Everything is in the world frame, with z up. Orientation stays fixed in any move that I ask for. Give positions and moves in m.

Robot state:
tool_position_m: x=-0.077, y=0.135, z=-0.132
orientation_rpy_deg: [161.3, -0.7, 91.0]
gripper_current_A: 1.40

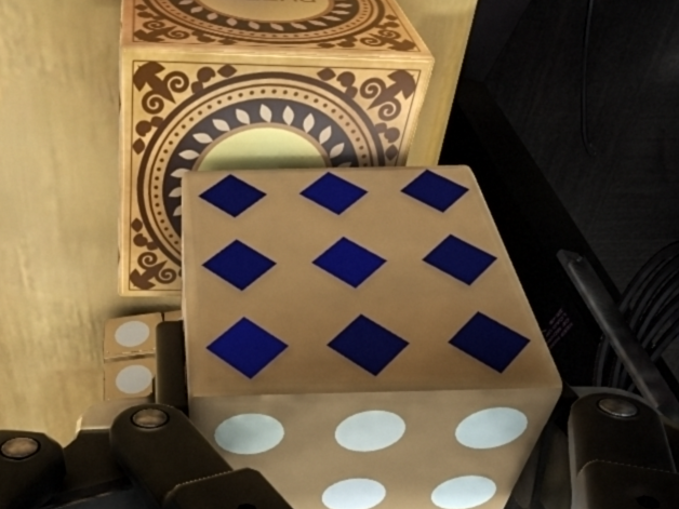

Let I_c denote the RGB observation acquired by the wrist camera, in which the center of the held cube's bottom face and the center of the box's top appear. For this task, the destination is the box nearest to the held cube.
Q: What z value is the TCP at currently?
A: -0.132 m
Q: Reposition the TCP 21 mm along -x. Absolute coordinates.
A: x=-0.098, y=0.135, z=-0.132
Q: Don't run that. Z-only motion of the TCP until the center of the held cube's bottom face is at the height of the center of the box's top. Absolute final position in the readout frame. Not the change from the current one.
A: x=-0.077, y=0.135, z=-0.135
